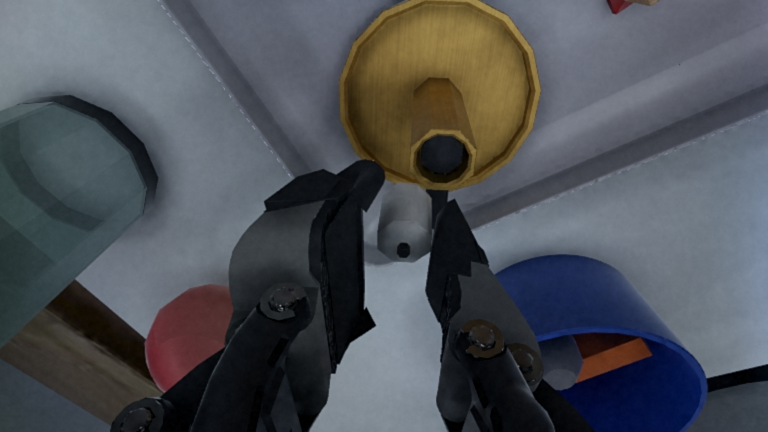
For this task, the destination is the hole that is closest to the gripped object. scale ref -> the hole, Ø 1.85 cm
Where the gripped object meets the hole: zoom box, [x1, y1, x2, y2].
[320, 80, 540, 300]
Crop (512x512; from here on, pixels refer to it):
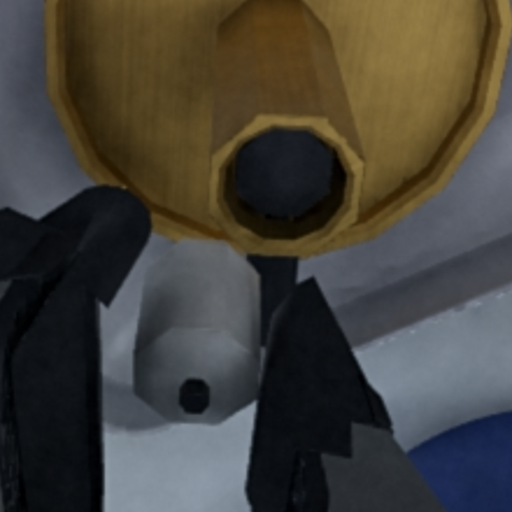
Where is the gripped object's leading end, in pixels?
(202, 279)
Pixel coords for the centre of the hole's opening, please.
(284, 189)
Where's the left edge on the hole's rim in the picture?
(219, 190)
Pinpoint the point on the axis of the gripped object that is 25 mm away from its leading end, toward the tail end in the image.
(194, 394)
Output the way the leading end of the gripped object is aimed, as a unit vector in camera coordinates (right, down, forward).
[0.08, -0.60, 0.79]
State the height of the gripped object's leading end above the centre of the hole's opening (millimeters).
12 mm
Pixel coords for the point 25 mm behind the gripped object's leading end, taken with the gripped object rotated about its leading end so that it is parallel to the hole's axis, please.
(196, 380)
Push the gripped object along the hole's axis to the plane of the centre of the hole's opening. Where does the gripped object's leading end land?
(204, 241)
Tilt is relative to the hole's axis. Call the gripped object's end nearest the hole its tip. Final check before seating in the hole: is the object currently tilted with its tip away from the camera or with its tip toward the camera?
It is tilted with its tip 5° toward the camera.
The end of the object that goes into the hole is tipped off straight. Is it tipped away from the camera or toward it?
toward
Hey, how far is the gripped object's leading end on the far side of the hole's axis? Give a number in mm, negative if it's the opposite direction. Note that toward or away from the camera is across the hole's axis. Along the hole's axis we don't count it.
8
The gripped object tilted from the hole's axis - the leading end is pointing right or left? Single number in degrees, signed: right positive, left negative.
1
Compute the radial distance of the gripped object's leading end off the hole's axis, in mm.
15 mm
